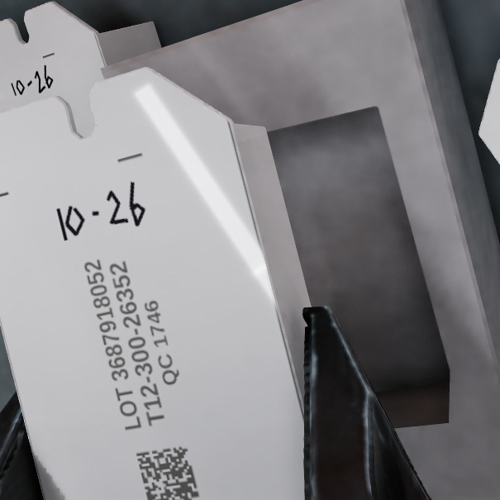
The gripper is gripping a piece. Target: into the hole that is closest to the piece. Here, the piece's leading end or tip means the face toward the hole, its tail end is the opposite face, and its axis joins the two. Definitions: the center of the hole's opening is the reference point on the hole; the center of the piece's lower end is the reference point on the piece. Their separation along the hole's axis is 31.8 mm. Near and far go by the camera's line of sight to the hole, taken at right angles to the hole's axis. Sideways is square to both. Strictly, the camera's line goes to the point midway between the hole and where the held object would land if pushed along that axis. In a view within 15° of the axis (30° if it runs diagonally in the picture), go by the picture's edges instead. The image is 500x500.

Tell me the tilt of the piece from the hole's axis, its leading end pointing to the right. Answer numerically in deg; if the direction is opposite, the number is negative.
-0.3
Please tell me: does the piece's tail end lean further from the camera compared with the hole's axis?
No
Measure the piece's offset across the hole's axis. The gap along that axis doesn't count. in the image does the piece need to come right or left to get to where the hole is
right
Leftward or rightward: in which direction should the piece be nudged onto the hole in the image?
Rightward
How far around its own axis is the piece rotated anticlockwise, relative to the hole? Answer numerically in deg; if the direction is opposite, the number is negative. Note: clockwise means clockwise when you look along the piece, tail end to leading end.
0.9
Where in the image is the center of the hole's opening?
[315, 289]
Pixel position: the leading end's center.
[199, 336]
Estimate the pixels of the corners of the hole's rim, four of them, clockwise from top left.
[174, 153], [377, 105], [467, 434], [266, 433]
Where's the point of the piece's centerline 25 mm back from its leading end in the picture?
[151, 384]
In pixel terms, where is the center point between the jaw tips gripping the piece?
[173, 336]
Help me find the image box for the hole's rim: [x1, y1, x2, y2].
[174, 105, 467, 434]
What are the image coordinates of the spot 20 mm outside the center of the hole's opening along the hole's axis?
[280, 337]
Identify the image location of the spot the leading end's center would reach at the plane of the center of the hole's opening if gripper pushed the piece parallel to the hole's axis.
[268, 261]
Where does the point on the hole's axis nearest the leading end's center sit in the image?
[255, 372]
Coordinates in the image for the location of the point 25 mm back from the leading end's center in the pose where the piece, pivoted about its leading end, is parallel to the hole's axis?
[119, 423]
